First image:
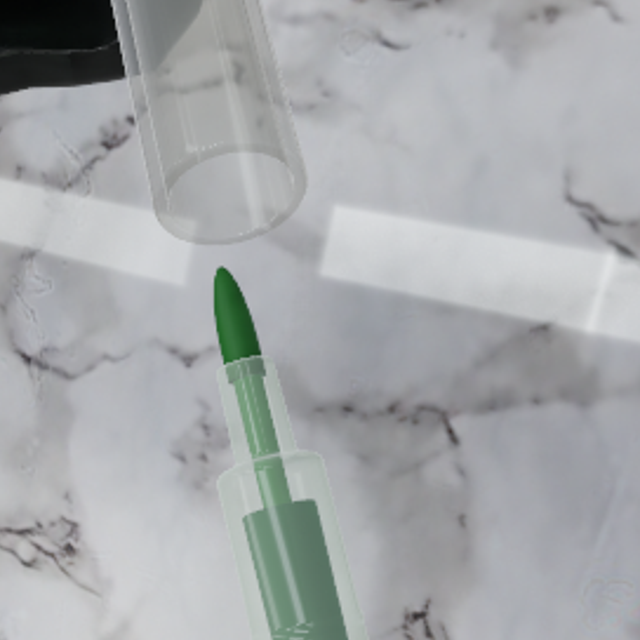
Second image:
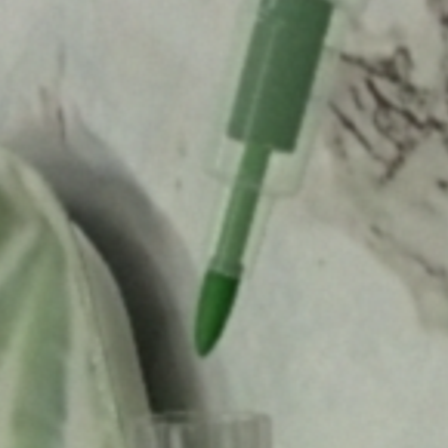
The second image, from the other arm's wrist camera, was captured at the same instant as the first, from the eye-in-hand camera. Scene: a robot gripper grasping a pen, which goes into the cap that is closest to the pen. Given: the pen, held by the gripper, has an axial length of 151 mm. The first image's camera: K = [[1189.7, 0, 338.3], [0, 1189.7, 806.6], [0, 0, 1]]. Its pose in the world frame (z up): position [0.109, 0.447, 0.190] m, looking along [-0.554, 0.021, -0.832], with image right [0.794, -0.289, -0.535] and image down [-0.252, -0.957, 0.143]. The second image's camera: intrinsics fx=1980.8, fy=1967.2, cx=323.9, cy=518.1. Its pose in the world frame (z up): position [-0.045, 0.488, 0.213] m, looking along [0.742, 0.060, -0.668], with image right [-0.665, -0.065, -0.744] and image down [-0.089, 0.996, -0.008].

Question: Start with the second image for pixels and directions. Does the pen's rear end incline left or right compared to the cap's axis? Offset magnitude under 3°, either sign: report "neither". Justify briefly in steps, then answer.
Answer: Leading end at (201, 357)
20 mm back along its center line: (274, 89)
If it were straight, that would be at (193, 78)
The difference has a component of 80.8 px right
At about 14.02 px/mm, that's 80.8 / 14.02 = 5.8 mm
Its rear end leans asin(5.8 / 20) = 17° that way, so its leading end points left
=> Right
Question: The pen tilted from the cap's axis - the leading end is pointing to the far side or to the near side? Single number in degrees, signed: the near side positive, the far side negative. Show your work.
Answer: If it were straight, the pen would be seen about 87° from end-on
It's seen about 89° from end-on
Its rear end leans 89 - 87 = 2° to the far side, so its leading end points to the near side
=> +2
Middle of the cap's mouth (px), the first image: (231, 197)
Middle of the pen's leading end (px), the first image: (220, 266)
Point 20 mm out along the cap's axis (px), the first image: (298, 479)
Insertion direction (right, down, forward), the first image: [-0.23, -0.97, 0.12]
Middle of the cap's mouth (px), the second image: (200, 418)
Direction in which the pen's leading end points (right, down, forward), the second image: [-0.27, 0.96, 0.08]
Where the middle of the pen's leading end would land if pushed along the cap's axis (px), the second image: (202, 420)
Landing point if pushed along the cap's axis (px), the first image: (205, 203)
